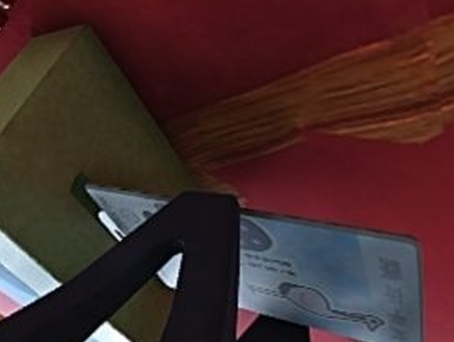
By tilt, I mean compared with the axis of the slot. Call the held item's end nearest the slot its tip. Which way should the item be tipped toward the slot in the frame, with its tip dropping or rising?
dropping
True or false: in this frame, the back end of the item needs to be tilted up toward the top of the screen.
True
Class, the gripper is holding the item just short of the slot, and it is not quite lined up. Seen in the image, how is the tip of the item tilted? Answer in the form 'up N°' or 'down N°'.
up 4°
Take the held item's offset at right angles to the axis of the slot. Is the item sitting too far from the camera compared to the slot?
No
